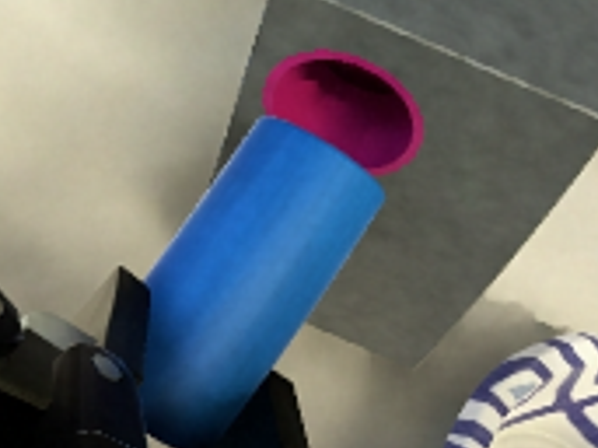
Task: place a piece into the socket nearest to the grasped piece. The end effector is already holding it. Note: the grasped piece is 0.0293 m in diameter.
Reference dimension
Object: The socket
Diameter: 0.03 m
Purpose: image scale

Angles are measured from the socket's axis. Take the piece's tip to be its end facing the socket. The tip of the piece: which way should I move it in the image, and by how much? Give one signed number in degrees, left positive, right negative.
8°

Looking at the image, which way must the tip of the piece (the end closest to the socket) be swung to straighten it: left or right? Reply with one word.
left

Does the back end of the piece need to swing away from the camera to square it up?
No
